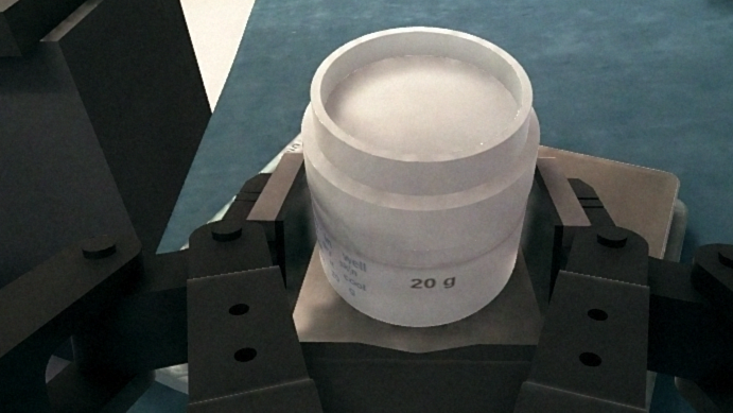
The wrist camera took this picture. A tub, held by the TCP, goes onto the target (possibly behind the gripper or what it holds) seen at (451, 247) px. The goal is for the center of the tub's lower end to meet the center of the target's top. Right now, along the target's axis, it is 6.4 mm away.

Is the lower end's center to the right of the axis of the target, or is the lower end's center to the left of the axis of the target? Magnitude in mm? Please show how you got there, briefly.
Lower end at x=418, y=245, target at x=451, y=247
Gap along the axis ≈ 6.4 mm
Pushed straight on, it lands at x=420, y=264
Its miss has a component of 32.1 px left
Scale that way ≈ 3.95 px/mm
Offset = 32.1 / 3.95 = 8.1 mm
Answer: Left, 8.1 mm
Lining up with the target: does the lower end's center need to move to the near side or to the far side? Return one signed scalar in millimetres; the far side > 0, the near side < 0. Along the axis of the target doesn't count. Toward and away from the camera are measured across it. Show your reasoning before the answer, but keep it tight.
Lower end at x=418, y=245, target at x=451, y=247
Gap along the axis ≈ 6.4 mm
Pushed straight on, it lands at x=420, y=264
Its miss has a component of 14.3 px to the near side
Scale that way ≈ 2.88 px/mm
Offset = 14.3 / 2.88 = 5.0 mm
Answer: 5.0
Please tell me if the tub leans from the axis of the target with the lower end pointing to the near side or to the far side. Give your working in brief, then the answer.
If it were straight, the tub would be seen about 46° from end-on
It's seen about 39° from end-on
Its top leans 46 - 39 = 7° to the near side, so its lower end points to the far side
Answer: Far side
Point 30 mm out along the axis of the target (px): x=445, y=153
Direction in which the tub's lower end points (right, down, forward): [-0.03, 0.78, 0.63]
